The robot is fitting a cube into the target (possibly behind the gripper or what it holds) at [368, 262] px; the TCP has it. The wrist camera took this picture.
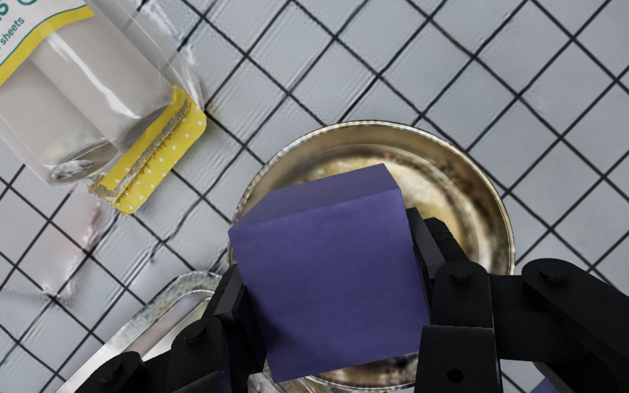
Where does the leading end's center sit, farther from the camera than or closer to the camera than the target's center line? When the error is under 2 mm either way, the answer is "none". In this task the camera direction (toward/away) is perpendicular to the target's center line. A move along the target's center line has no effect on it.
closer

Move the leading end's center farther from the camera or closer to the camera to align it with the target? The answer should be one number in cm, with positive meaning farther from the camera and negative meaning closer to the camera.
1.94

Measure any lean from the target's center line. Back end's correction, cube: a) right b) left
b

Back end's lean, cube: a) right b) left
a

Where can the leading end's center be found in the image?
[339, 231]

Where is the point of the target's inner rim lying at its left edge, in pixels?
[235, 244]

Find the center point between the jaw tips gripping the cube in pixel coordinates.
[337, 254]

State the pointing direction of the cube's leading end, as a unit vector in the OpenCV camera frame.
[0.01, -0.14, 0.99]

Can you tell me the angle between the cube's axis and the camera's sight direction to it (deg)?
19°

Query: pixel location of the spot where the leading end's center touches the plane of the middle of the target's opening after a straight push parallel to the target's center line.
[342, 220]
